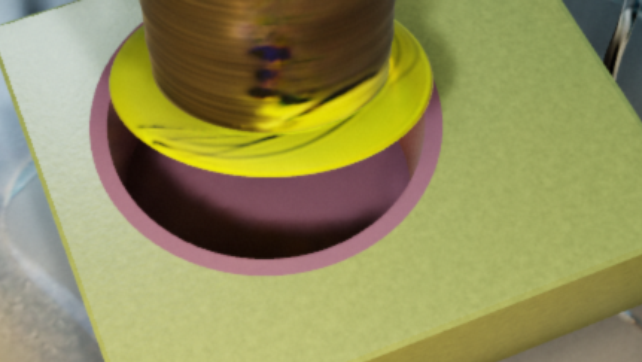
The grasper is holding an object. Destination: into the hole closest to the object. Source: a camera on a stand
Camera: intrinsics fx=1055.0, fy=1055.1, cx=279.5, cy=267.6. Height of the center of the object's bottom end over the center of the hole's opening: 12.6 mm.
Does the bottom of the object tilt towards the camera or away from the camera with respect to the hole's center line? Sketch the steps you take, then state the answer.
If it were straight, the object would be seen about 36° from end-on
It's seen about 55° from end-on
Its back end leans 55 - 36 = 19° away from the camera, so its bottom points towards the camera
Answer: towards
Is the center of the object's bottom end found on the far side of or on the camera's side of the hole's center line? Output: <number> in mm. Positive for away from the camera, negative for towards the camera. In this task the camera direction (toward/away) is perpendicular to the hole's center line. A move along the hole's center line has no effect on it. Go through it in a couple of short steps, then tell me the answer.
Bottom at (271, 75), hole at (266, 116)
Gap along the axis ≈ 12.6 mm
Pushed straight in, it lands at (271, 106)
Its miss has a component of 9.8 px away from the camera
Scale that way ≈ 3.47 px/mm
Offset = 9.8 / 3.47 = 2.8 mm
Answer: +2.8
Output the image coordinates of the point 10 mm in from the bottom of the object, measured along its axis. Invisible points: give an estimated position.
(270, 38)
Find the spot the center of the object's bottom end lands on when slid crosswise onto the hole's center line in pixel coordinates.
(265, 85)
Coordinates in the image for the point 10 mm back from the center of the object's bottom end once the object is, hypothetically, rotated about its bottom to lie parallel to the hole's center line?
(270, 48)
